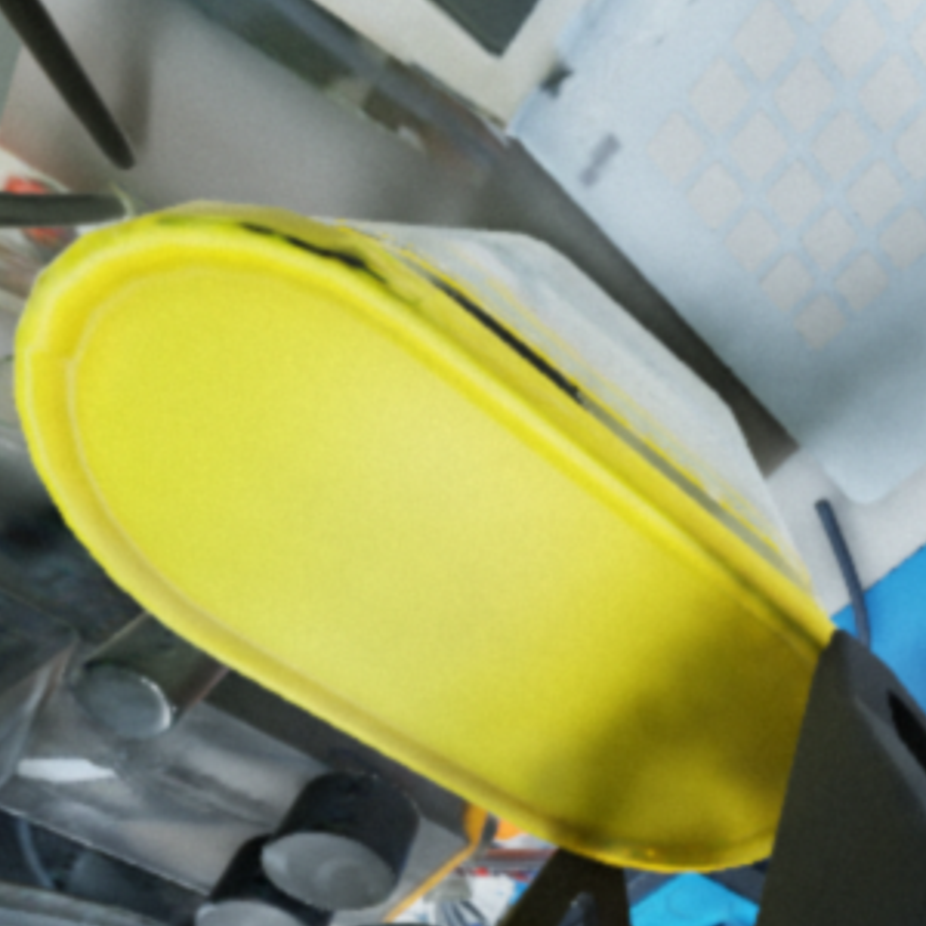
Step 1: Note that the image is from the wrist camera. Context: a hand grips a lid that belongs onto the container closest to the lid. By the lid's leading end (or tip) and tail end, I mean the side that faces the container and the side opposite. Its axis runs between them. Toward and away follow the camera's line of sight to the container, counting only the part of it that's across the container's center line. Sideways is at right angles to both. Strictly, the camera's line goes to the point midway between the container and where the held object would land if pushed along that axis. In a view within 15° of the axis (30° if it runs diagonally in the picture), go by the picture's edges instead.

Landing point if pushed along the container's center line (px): (517, 572)
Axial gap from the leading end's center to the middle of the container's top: 15.2 mm
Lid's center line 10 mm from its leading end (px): (485, 643)
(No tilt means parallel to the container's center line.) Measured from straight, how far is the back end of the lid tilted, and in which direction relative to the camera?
5°, away from the camera
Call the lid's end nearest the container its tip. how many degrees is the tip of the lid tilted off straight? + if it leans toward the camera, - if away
+5°
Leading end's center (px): (501, 611)
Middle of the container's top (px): (517, 567)
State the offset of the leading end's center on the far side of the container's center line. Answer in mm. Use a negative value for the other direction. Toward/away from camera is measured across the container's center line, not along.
1.2
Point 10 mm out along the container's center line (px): (507, 591)
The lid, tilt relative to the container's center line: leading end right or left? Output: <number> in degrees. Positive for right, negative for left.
2
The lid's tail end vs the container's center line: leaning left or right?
Left
